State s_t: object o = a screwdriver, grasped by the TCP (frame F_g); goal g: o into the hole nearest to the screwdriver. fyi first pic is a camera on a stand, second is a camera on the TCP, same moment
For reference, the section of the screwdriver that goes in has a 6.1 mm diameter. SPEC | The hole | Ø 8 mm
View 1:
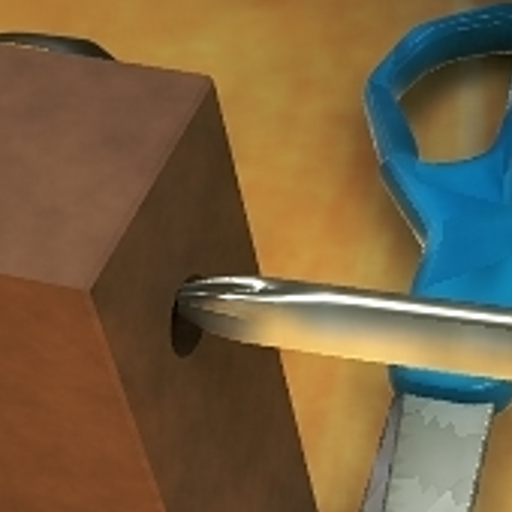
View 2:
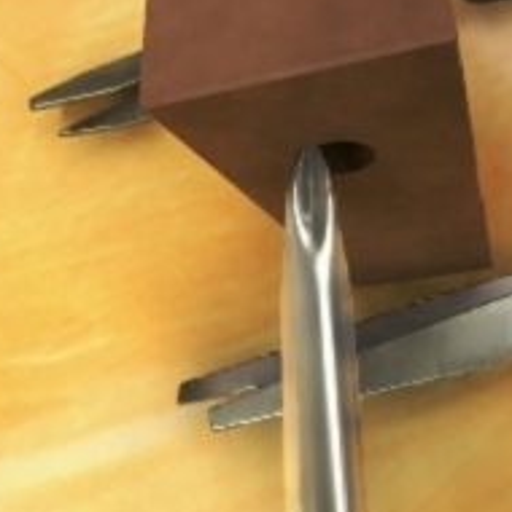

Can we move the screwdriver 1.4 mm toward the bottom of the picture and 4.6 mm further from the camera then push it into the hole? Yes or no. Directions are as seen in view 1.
No. Swing the screwdriver's tail end 3° toward the bottom of the picture and 3° further from the camera, pivoting on its leading end. Then make that move, and push it straight in.
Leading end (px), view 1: (181, 299)
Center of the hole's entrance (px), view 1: (189, 316)
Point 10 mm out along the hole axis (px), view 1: (288, 335)
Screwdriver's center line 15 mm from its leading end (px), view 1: (333, 320)
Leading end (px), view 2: (309, 153)
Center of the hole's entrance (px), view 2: (338, 158)
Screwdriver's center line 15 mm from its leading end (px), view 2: (316, 303)
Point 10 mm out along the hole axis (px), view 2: (346, 250)
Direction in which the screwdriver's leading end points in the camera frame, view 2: [-0.07, -0.87, 0.49]
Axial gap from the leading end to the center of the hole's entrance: 0.9 mm
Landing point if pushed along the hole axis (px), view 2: (308, 144)
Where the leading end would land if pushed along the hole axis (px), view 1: (171, 297)
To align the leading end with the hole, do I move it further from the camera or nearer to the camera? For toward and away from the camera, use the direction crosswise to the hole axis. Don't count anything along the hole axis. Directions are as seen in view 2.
Further
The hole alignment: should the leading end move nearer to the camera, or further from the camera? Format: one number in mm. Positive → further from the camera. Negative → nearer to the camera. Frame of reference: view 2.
+3.9
